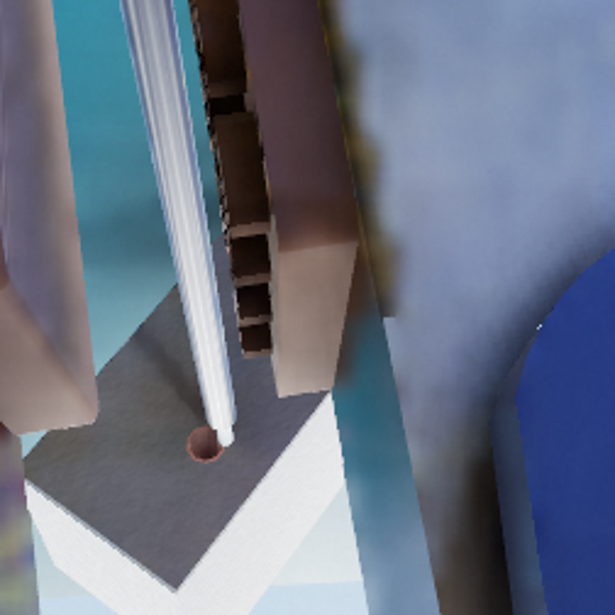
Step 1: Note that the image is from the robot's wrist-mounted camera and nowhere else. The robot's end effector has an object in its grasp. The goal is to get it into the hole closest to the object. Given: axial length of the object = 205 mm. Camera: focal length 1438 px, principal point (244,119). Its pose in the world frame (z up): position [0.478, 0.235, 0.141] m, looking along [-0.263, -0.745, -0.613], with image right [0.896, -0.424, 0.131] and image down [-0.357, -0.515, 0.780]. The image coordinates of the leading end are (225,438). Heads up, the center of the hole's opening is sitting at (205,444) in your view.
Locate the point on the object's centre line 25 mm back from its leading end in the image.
(214,379)
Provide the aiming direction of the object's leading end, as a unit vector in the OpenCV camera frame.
[0.04, 0.50, 0.87]
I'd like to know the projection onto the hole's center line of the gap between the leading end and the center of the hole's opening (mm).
1.1
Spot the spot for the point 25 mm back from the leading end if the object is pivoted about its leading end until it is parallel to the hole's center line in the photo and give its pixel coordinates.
(210,356)
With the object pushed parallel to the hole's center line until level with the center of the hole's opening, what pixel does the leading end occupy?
(226,441)
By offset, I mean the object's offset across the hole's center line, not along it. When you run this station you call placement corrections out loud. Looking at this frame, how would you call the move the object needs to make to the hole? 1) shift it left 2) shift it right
1
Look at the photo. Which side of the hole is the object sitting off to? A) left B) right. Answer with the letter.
B
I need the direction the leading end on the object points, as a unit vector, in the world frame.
[-0.37, -0.92, -0.14]
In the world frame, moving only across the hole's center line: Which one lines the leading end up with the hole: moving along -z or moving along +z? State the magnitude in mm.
0.1 mm -z
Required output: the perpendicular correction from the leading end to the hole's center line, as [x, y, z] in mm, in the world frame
[-2.8, 1.1, -0.1]
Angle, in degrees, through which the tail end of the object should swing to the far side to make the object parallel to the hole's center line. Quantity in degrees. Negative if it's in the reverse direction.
+8
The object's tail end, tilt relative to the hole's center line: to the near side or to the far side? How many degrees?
8° to the near side
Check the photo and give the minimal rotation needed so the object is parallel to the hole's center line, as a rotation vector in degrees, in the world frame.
[-7, 3, 0]
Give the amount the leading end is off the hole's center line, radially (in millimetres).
3.0
